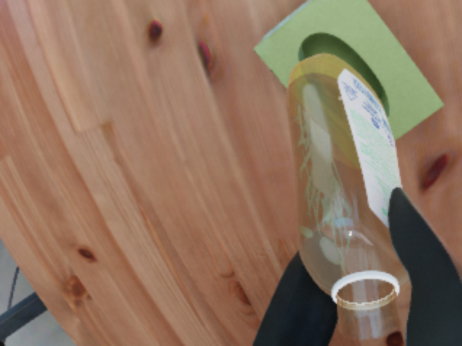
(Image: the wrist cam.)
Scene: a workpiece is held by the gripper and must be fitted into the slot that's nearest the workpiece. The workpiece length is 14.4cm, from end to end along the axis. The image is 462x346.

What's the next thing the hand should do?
Tilt the workpiece's tail end 16° towards the camera, pivoting on its leading end. Shift the workpiece 3.8 mm right and 1.8 mm away from the camera. Then push it straight in.
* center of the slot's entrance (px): [344, 83]
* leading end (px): [340, 96]
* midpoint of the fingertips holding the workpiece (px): [361, 222]
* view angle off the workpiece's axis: 34°
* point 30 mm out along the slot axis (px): [346, 97]
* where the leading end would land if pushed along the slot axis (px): [338, 81]
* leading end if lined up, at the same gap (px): [347, 98]
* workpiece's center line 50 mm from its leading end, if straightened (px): [343, 128]
